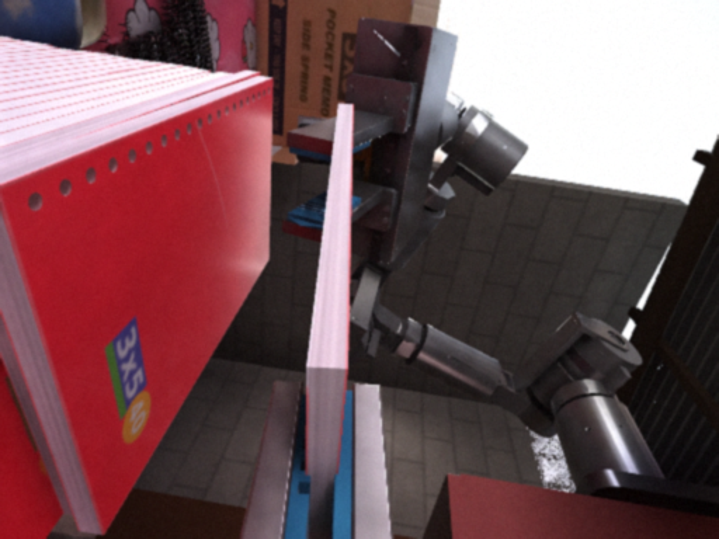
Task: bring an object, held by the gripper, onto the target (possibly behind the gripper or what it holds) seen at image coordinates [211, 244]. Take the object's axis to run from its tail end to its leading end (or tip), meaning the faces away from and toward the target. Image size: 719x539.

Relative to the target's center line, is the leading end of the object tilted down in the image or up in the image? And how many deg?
down, 6°
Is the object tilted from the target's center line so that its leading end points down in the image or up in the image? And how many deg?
down, 6°
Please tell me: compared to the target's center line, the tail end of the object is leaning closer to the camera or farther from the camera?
farther
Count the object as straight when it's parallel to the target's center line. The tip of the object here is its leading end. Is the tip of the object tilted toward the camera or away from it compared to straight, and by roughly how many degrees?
Toward the camera, 4°
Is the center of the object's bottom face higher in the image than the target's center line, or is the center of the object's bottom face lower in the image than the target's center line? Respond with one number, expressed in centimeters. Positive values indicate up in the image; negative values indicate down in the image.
-0.95
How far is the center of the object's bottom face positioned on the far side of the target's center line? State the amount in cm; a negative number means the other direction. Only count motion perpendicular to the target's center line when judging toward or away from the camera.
0.54
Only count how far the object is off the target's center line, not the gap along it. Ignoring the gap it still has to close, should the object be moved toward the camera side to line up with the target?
Yes
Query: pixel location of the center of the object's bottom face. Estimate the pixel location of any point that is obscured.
(325, 294)
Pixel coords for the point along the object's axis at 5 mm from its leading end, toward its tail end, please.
(341, 295)
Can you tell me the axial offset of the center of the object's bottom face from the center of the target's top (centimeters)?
3.56 cm
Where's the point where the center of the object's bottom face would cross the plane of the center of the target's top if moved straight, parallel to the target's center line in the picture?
(212, 275)
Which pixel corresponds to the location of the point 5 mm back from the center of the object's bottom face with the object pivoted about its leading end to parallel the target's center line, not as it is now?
(340, 296)
